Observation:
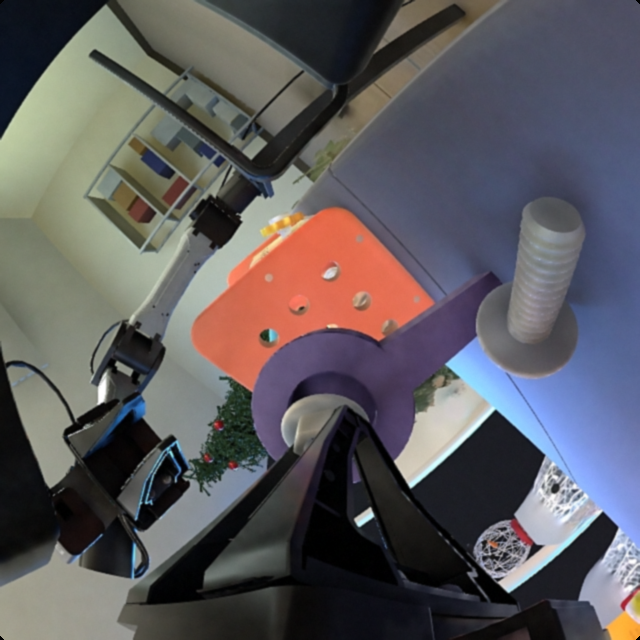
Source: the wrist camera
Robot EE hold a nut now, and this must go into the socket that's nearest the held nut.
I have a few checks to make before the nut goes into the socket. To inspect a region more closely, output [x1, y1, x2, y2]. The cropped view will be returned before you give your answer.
[210, 330, 380, 500]
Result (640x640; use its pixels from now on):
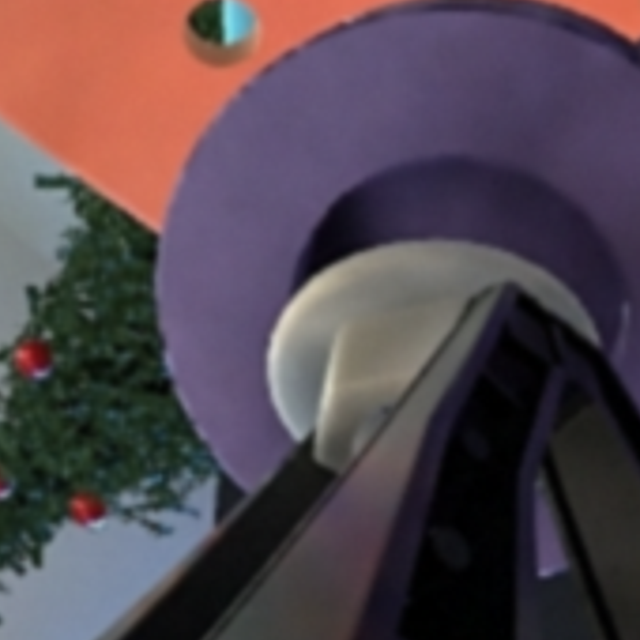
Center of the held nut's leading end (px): [435, 368]
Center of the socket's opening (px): [456, 320]
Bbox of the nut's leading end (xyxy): [270, 236, 601, 478]
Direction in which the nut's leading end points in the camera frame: [0.03, -0.37, 0.93]
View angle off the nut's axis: 42°
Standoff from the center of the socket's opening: 9.2 mm
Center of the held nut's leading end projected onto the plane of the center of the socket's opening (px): [445, 336]
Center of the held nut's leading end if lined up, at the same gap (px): [447, 351]

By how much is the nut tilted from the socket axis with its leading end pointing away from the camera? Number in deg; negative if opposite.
-18

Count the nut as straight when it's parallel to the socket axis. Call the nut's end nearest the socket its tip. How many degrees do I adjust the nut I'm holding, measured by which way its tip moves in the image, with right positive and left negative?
10°

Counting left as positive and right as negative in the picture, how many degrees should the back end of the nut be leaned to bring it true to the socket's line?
10°

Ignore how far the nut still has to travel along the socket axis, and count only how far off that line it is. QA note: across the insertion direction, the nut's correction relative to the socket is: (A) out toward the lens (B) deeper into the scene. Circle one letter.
A
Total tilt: 20°
